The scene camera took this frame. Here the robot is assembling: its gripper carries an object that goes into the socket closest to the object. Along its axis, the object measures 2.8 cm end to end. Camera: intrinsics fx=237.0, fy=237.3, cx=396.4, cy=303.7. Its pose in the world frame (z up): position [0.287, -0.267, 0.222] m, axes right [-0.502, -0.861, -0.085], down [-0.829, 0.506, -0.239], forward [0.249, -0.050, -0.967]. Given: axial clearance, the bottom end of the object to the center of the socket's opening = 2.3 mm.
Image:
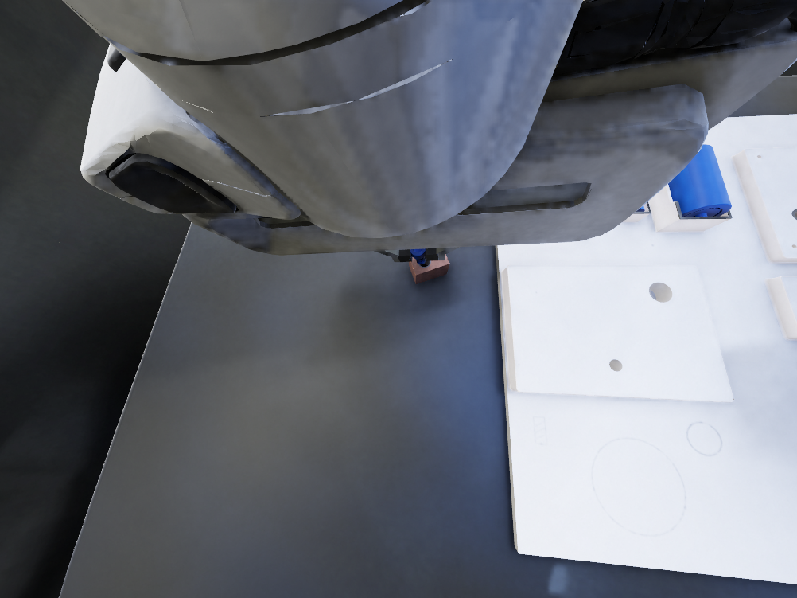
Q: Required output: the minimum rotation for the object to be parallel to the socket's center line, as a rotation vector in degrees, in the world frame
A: [7, 1, 0]
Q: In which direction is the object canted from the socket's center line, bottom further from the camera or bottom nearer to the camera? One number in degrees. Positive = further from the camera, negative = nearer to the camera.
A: 4
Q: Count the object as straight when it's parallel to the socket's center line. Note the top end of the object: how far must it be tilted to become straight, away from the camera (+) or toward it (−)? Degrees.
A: 4°
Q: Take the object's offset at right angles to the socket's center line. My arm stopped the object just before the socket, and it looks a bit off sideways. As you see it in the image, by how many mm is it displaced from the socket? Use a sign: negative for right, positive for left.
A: +3 mm
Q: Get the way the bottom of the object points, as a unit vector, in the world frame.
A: [0.02, -0.11, -0.99]
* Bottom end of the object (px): (421, 260)
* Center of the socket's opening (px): (424, 261)
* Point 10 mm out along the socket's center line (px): (424, 256)
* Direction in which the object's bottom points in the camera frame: [0.17, 0.17, 0.97]
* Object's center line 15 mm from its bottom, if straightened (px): (421, 252)
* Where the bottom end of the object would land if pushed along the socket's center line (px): (421, 261)
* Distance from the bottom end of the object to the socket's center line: 0.003 m
